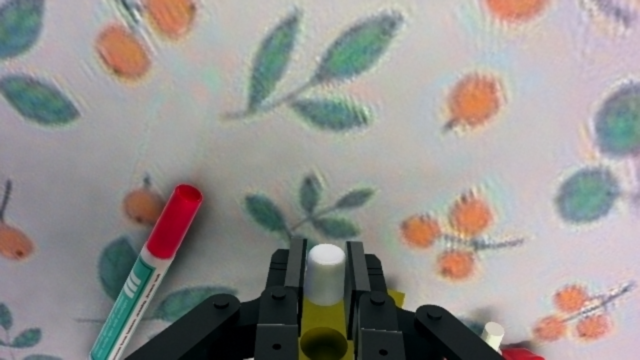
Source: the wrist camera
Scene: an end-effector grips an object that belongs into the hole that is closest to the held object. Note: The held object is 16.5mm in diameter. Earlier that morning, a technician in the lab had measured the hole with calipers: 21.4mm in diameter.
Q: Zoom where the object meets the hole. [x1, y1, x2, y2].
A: [190, 170, 380, 360]
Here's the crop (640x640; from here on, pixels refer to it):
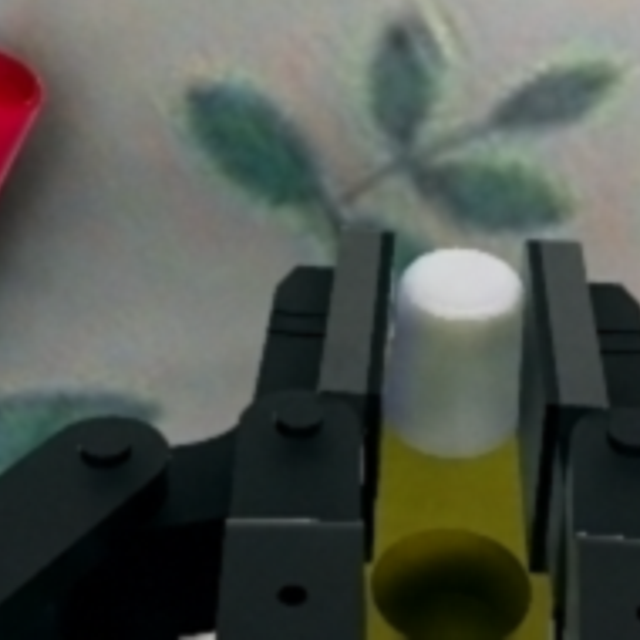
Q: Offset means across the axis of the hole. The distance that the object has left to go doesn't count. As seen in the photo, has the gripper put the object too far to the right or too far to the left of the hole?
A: It has put it too far to the left.
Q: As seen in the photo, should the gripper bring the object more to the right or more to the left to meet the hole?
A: It should bring it more to the right.
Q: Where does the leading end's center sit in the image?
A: (452, 410)
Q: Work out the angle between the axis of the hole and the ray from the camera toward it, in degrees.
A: 44
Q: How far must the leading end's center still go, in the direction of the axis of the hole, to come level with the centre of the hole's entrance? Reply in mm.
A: 33 mm
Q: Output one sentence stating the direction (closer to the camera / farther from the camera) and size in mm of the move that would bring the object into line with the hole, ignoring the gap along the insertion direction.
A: Move it 4 mm farther from the camera.
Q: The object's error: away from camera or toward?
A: Toward the camera.
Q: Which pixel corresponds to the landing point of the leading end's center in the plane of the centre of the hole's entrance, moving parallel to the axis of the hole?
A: (432, 607)
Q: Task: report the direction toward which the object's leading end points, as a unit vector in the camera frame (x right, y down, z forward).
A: [-0.05, 0.87, 0.50]
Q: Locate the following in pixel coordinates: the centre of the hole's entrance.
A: (451, 586)
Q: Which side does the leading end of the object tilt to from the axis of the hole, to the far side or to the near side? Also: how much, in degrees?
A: 2° to the far side
